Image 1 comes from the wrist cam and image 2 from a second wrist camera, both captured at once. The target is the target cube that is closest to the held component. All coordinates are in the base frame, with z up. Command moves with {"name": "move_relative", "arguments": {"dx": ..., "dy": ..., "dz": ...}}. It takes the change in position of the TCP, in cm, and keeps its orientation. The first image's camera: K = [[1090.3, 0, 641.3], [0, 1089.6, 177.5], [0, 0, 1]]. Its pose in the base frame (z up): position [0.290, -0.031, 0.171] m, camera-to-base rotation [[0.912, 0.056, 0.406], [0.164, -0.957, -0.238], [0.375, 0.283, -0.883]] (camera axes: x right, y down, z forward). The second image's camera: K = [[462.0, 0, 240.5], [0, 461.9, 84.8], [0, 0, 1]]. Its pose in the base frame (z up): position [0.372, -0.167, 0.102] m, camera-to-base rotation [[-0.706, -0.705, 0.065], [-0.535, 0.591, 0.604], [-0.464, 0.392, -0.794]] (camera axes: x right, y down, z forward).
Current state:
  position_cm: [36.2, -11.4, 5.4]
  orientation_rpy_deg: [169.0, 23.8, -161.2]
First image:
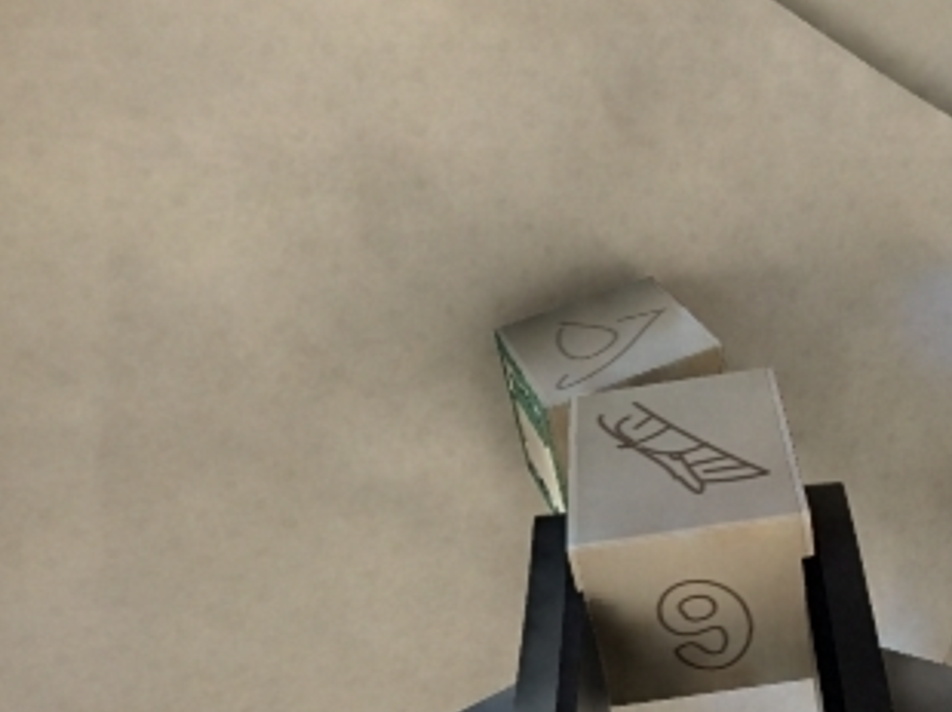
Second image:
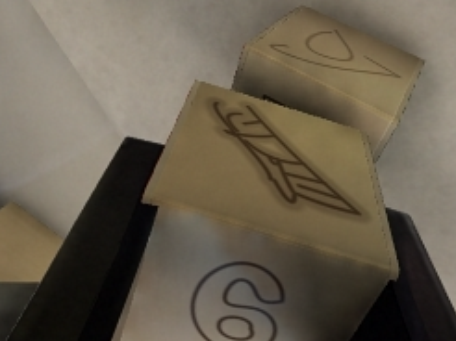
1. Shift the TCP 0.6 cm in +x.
{"name": "move_relative", "arguments": {"dx": 0.6, "dy": 0.0, "dz": 0.0}}
